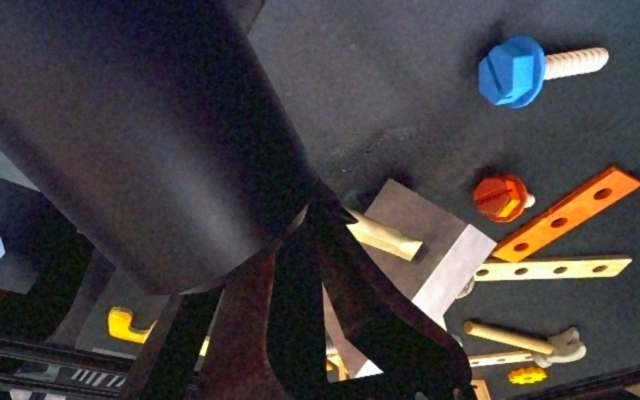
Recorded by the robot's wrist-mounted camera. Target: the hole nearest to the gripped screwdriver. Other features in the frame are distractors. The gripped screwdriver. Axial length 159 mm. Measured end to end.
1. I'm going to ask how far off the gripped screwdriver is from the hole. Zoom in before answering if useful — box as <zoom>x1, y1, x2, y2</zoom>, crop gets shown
<zoom>360, 200, 500, 340</zoom>
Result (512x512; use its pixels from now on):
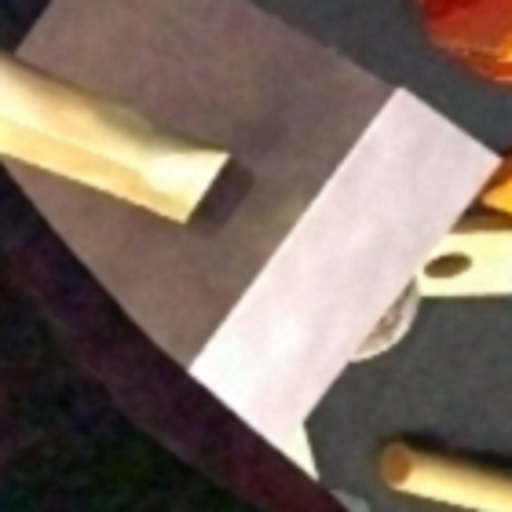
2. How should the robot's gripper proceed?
Tilt the gripped screwdriver's tail end 4.5° up in the image and 11.3° away from the camera, pivoting on its leading end. Move the gripped screwdriver 8 mm away from the camera. Then slide it straight in.
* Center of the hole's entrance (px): x=212, y=191
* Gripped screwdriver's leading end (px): x=200, y=183
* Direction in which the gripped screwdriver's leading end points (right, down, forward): [0.72, 0.32, 0.62]
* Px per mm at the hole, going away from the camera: 5.0
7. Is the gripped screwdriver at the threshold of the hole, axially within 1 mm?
No
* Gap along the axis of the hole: 10 mm
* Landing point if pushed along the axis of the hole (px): x=246, y=210
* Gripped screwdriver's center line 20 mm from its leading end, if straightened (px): x=105, y=128
